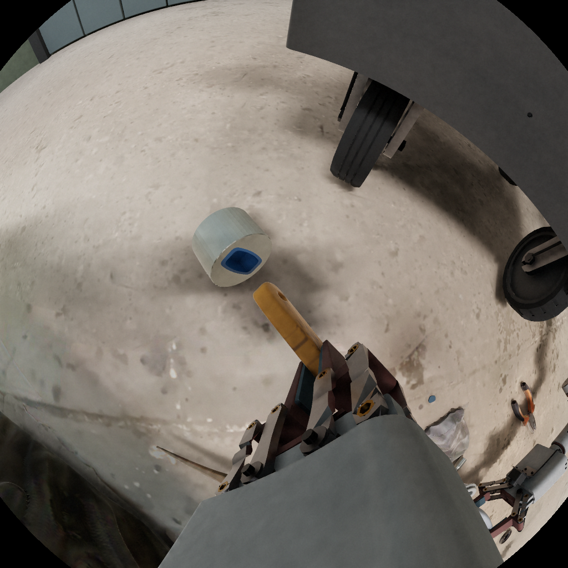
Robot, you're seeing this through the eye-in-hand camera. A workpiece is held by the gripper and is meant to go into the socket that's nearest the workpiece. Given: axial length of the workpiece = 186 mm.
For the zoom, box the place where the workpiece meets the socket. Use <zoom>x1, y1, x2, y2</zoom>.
<zoom>130, 230, 310, 410</zoom>
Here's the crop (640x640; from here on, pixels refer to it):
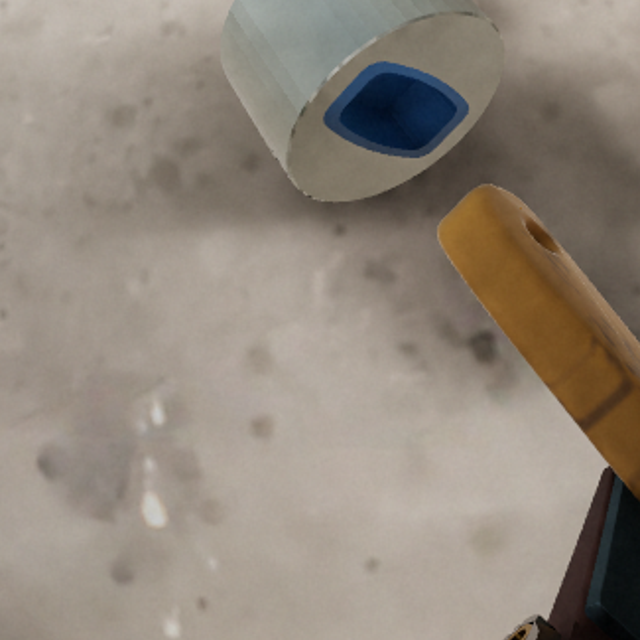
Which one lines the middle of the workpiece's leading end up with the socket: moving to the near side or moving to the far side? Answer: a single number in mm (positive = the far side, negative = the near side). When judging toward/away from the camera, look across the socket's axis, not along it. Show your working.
Leading end at (473, 207), socket at (401, 114)
Gap along the axis ≈ 32.1 mm
Pushed straight in, it lands at (401, 113)
Its miss has a component of 0.5 px to the near side
Scale that way ≈ 2.11 px/mm
Offset = 0.5 / 2.11 = 0.2 mm
So: 0.2
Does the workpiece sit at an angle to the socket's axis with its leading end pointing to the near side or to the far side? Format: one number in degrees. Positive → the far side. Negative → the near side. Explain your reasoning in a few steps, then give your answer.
If it were straight, the workpiece would be seen about 66° from end-on
It's seen about 63° from end-on
Its rear end leans 66 - 63 = 3° to the near side, so its leading end points to the far side
So: 3
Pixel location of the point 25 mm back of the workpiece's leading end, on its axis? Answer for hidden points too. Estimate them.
(535, 288)
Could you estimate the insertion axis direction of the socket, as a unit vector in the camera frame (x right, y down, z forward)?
[-0.60, -0.71, 0.37]
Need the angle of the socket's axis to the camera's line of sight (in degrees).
58
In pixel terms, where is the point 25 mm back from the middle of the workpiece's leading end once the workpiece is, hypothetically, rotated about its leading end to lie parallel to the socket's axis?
(537, 289)
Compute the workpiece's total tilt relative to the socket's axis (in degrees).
3
